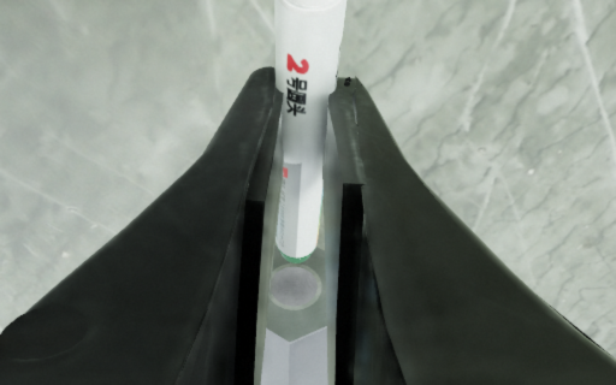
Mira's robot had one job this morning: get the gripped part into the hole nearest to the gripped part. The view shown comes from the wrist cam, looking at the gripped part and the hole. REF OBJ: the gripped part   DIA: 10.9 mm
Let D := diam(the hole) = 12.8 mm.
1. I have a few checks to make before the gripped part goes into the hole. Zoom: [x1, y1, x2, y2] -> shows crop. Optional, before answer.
[180, 80, 450, 350]
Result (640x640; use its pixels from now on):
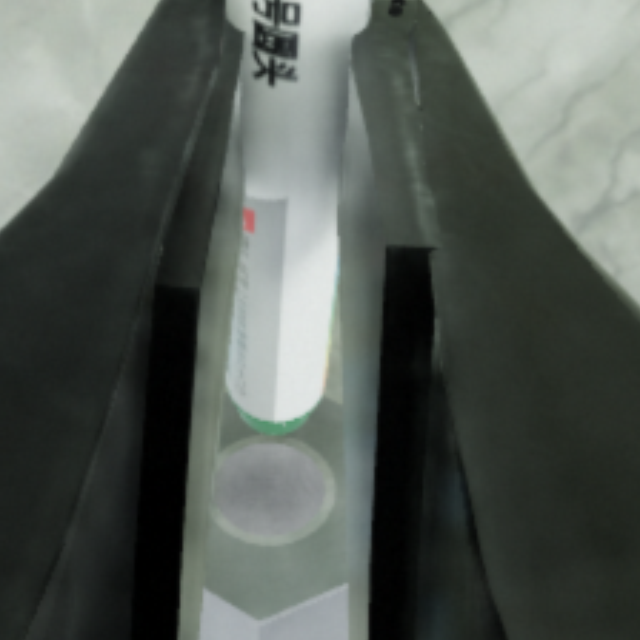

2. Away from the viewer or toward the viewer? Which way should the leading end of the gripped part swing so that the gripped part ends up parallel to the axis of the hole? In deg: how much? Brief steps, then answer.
Leading end at [274, 400]
50 mm back along its center line: [286, 191]
If it were straight, that would be at [285, 67]
The difference has a component of 107.2 px toward the viewer
At about 7.7 px/mm, that's 107.2 / 7.7 = 13.9 mm
Its rear end leans asin(13.9 / 50) = 16° that way, so its leading end points away from the viewer
Answer: toward, 16°

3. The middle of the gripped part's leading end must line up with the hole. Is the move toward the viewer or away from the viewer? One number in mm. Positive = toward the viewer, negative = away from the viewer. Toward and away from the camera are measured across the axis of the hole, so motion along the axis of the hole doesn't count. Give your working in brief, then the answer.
Leading end at [274, 400], hole at [269, 488]
Gap along the axis ≈ 7.2 mm
Pushed straight in, it lands at [273, 436]
Its miss has a component of 51.8 px away from the viewer
Scale that way ≈ 7.07 px/mm
Offset = 51.8 / 7.07 = 7.3 mm
Answer: 7.3

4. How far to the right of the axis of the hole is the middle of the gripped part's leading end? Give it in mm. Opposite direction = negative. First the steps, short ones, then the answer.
Leading end at [274, 400], hole at [269, 488]
Gap along the axis ≈ 7.2 mm
Pushed straight in, it lands at [273, 436]
Its miss has a component of 2.5 px to the right
Scale that way ≈ 8.59 px/mm
Offset = 2.5 / 8.59 = 0.3 mm
Answer: 0.3

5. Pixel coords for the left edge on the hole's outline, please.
[213, 486]

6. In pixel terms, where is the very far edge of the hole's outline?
[270, 442]

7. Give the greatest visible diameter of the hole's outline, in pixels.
112 px

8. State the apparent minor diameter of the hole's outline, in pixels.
93 px

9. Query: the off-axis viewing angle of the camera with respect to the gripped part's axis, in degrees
21°

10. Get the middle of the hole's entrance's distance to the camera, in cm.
18.0 cm

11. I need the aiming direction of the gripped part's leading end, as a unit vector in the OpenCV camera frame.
[-0.04, 0.44, 0.90]
